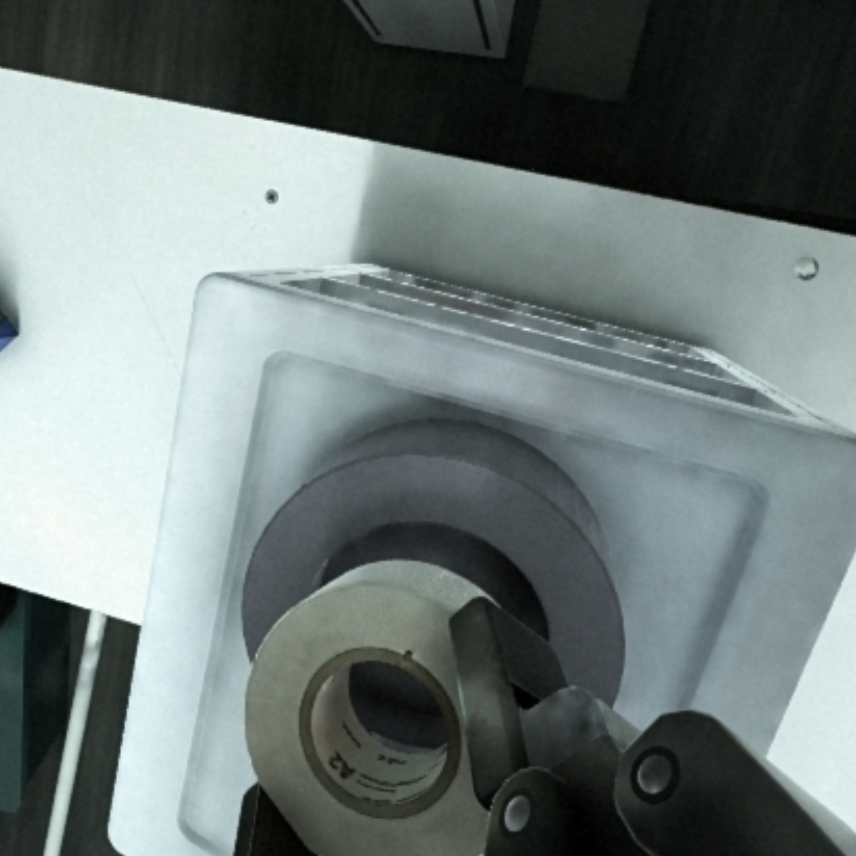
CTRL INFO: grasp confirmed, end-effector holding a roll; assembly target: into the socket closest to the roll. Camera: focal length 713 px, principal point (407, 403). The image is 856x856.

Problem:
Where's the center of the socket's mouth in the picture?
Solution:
(423, 639)
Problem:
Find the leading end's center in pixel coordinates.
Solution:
(407, 690)
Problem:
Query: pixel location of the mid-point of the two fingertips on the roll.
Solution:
(395, 707)
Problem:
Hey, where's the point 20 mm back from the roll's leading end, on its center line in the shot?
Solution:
(377, 733)
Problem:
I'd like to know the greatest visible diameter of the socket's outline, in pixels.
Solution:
252 px
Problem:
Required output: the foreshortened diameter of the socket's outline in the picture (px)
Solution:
221 px
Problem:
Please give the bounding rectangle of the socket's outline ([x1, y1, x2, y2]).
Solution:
[304, 521, 550, 748]
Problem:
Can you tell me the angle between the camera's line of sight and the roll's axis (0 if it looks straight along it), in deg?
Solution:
27°
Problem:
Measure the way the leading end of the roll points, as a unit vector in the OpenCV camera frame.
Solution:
[0.27, 0.00, 0.96]
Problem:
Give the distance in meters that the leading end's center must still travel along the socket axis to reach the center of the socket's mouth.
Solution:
0.019 m
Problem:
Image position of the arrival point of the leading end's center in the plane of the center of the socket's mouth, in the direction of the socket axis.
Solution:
(422, 642)
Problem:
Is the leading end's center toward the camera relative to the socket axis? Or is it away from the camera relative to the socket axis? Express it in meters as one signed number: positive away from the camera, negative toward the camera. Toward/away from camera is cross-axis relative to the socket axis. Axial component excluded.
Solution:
+0.001
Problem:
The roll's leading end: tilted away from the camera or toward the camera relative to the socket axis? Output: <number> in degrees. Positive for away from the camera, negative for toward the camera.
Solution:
+10
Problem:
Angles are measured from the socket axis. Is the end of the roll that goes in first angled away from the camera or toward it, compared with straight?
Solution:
away
